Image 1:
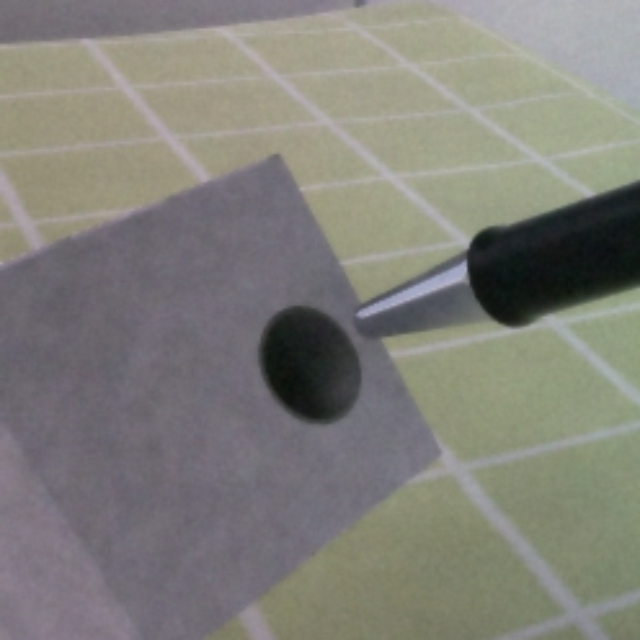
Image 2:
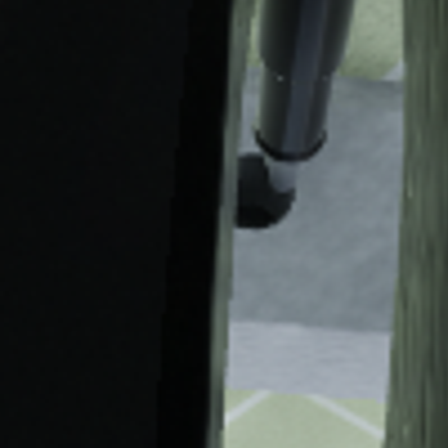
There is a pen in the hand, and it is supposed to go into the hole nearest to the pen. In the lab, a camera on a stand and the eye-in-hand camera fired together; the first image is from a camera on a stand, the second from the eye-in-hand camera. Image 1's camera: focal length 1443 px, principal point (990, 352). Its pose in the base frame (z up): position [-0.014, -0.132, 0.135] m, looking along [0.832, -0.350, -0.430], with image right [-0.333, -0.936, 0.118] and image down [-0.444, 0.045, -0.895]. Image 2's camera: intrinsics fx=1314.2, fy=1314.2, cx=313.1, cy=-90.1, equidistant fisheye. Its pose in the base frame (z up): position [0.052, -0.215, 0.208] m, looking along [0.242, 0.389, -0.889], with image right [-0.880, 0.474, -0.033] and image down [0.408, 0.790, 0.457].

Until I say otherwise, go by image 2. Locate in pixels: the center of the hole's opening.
(253, 191)

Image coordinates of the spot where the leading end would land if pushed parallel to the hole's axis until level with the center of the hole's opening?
(277, 213)

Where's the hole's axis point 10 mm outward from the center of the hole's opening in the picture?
(256, 162)

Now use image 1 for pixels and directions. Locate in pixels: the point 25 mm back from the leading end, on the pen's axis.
(597, 248)

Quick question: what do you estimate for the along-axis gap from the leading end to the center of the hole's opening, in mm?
11.6 mm

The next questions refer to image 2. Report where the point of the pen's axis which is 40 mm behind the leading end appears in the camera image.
(304, 26)

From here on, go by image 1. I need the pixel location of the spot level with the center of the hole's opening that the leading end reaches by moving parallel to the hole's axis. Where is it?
(269, 353)

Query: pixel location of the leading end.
(365, 322)

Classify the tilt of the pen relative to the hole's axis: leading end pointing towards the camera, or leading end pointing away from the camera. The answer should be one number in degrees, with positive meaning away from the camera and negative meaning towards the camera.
-1

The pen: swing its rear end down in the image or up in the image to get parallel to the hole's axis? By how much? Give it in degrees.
0°

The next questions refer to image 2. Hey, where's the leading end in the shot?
(282, 180)

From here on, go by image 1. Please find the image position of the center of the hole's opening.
(311, 365)

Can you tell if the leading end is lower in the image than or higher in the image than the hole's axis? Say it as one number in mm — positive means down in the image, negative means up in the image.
-2.2

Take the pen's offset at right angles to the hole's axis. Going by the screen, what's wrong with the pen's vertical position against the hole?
It's high

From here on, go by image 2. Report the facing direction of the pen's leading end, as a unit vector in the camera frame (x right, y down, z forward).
[-0.07, 0.57, 0.82]

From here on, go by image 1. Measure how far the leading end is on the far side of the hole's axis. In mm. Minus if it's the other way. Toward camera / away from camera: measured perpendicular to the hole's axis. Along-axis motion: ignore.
-4.0

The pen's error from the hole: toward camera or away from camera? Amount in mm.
Toward camera, 4.0 mm.

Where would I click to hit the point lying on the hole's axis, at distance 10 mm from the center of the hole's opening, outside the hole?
(392, 339)

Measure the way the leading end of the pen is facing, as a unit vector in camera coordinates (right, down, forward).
[-0.91, 0.23, 0.36]
